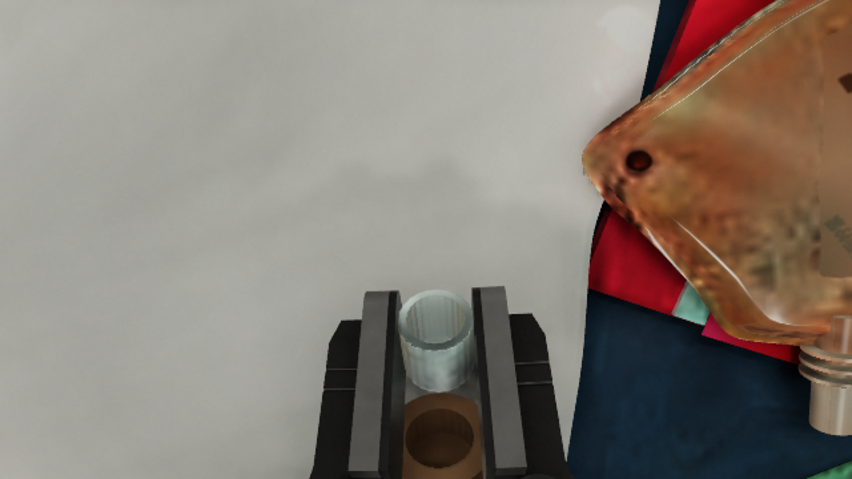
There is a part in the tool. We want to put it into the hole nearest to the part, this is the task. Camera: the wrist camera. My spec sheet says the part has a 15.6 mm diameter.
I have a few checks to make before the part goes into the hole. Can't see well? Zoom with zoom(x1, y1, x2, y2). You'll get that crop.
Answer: zoom(330, 219, 590, 479)
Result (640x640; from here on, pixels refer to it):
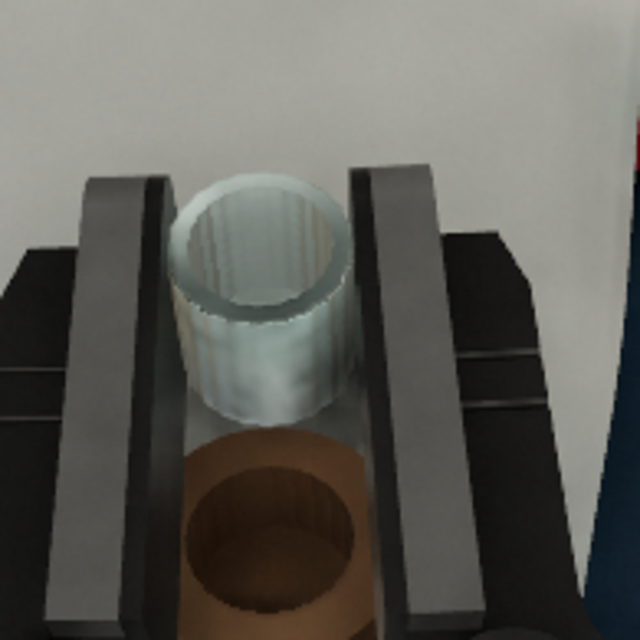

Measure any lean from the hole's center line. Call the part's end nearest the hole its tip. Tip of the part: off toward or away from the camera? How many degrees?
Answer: Away, 10°

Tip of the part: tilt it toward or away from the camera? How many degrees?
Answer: Toward, 10°

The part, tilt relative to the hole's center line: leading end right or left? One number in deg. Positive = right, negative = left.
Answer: 0

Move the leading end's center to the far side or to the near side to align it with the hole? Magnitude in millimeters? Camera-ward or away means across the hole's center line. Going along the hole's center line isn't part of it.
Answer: 4.3 mm to the near side

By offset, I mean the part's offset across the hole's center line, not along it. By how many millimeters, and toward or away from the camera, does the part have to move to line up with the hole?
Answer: 4.3 mm toward the camera.

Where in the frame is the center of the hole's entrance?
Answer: [269, 536]

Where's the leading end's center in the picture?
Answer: [269, 352]

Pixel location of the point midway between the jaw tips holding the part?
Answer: [265, 295]

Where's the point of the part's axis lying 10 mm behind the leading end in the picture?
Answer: [263, 289]

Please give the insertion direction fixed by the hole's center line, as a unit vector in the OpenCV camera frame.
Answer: [0.08, 0.80, 0.59]

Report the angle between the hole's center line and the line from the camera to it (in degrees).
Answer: 35

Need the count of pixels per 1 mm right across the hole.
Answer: 10.4

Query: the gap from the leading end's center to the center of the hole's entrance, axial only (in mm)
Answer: 21.0

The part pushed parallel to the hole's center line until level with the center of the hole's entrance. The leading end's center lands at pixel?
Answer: [283, 497]
